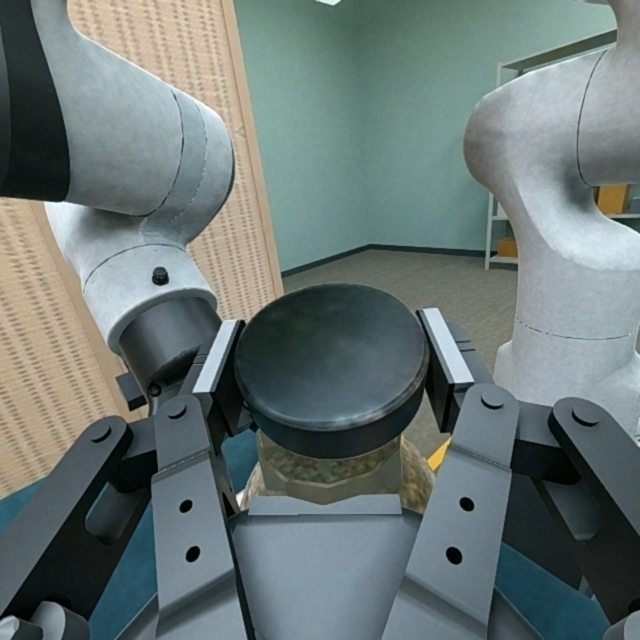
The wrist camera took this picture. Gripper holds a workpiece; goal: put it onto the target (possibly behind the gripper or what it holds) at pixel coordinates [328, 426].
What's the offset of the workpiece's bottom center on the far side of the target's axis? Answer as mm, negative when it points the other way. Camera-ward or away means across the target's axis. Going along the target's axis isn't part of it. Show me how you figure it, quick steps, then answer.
Bottom at (333, 376), target at (328, 426)
Gap along the axis ≈ 22.1 mm
Pushed straight on, it lands at (339, 423)
Its miss has a component of 1.1 px away from the camera
Scale that way ≈ 1.66 px/mm
Offset = 1.1 / 1.66 = 0.7 mm
Answer: 0.7
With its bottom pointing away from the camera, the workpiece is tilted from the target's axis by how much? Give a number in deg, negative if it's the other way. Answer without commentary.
20
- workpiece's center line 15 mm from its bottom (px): (329, 349)
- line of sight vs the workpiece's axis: 38°
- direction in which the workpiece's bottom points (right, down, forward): [0.11, 0.73, 0.67]
